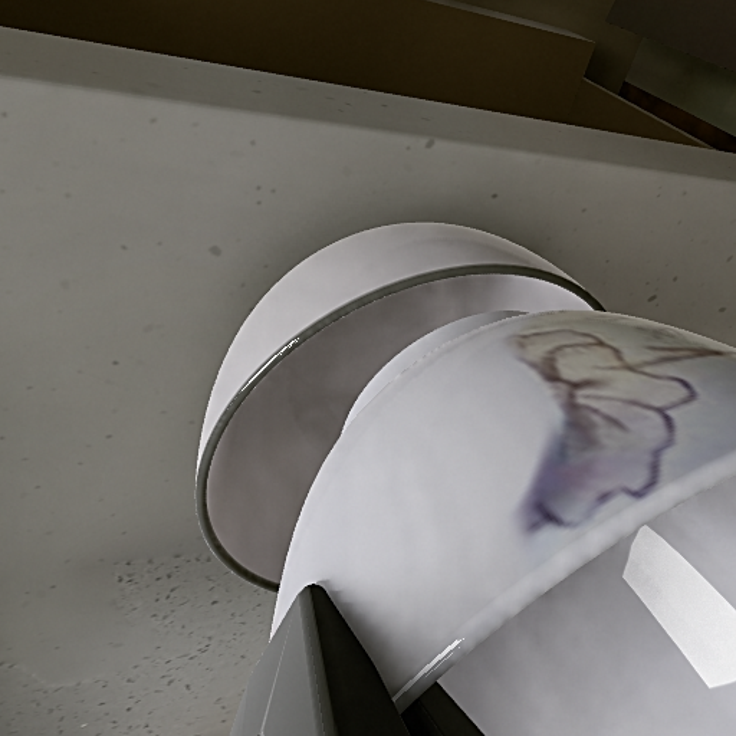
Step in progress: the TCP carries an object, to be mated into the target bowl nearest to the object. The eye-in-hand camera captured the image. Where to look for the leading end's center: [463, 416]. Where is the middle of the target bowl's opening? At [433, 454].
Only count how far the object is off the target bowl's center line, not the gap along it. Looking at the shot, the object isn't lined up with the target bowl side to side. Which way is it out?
Right
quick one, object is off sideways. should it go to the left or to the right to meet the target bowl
to the left
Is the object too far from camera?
No
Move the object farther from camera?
Yes
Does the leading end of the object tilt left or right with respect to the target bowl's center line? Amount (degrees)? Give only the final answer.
3° left
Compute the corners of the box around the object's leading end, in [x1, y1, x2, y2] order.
[337, 308, 574, 510]
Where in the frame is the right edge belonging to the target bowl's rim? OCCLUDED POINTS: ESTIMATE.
[618, 354]
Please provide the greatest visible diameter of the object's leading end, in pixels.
264
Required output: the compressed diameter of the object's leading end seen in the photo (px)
162
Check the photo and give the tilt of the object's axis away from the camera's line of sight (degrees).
55
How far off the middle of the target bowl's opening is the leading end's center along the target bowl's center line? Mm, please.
8.0 mm
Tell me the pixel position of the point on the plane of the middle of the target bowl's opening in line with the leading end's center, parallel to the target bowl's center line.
[450, 389]
